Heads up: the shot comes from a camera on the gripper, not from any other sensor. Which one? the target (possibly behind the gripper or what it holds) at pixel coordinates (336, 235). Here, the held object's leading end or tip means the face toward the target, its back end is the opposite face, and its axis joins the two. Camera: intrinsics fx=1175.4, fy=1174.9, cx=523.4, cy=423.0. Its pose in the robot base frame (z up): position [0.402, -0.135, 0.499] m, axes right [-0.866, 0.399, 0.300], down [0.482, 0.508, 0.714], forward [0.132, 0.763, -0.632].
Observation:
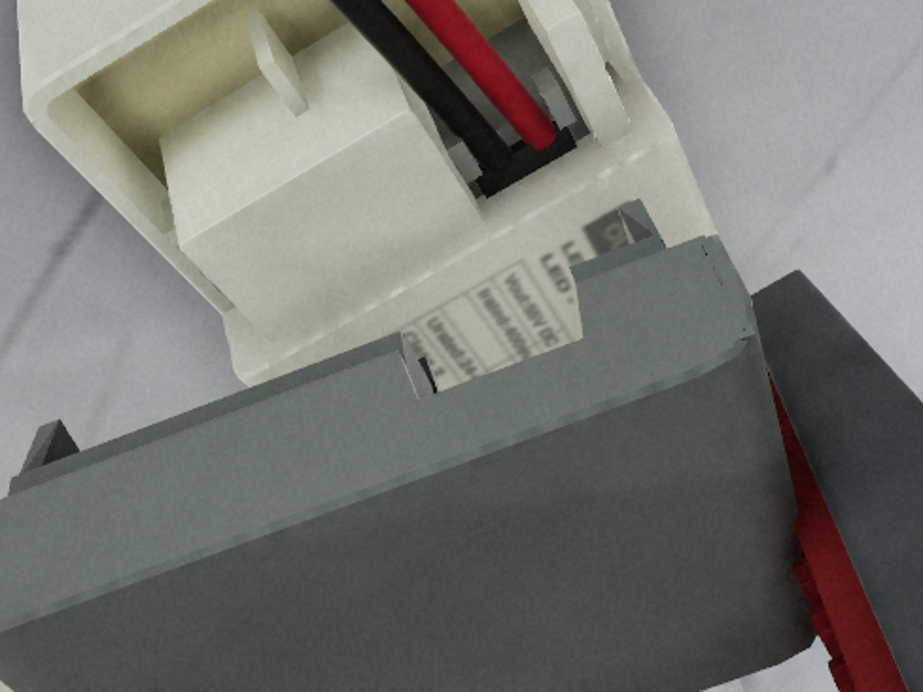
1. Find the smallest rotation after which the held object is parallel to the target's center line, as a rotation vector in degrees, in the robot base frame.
[-6, -4, 0]
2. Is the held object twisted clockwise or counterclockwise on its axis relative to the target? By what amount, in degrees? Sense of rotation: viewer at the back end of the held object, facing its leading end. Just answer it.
8 degrees clockwise
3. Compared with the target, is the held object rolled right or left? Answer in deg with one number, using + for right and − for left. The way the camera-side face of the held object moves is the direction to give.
+8
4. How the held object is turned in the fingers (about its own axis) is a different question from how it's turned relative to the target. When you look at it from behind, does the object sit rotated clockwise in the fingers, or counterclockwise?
clockwise
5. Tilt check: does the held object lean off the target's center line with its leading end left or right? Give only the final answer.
right
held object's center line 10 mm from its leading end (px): (425, 556)
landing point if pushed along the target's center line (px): (330, 208)
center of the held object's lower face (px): (403, 432)
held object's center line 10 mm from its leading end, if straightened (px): (445, 560)
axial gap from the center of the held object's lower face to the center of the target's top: 22.9 mm
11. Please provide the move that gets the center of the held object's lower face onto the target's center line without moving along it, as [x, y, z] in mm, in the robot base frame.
[1.0, 2.4, 0.0]
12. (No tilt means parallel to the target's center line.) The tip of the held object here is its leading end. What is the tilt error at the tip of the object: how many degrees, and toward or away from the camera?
5° away from the camera
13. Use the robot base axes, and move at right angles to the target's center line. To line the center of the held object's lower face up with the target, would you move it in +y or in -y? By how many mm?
2.4 mm +y
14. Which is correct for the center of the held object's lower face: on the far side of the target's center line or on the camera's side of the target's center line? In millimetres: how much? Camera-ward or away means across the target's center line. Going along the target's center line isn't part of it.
2.6 mm to the camera's side
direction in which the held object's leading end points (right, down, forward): [-0.19, -0.69, 0.70]
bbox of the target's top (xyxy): [172, 105, 486, 348]
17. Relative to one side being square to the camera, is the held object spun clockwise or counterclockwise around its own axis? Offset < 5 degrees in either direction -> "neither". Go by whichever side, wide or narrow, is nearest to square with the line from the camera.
counterclockwise
